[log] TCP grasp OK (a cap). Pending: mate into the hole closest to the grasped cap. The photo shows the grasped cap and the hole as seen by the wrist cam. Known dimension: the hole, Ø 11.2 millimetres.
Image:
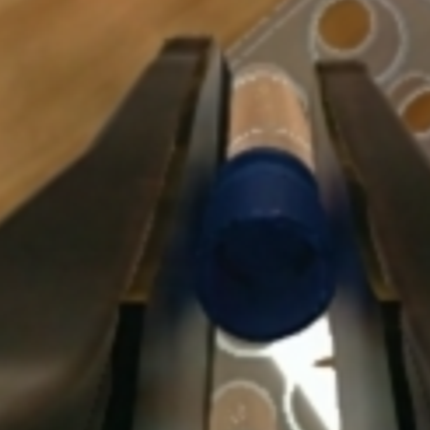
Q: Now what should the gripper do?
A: Swing the cap's back end 16° up in the image, pivoting on its leading end. Move the cap 1 mm right and 2 mm down in the image. Then push it straight in.
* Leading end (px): (265, 189)
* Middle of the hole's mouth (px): (269, 181)
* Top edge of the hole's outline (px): (269, 130)
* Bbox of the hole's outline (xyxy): [220, 130, 319, 232]
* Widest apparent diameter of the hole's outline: 102 px
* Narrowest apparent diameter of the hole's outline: 99 px
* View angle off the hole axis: 12°
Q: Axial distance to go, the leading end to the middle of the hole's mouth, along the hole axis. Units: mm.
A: Hard to tell from nearly end-on: probably 6 to 22 mm. A look from the side would help.
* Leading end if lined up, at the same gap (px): (270, 211)
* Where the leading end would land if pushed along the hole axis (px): (264, 160)
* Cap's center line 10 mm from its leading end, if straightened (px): (265, 212)
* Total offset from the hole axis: 2 mm
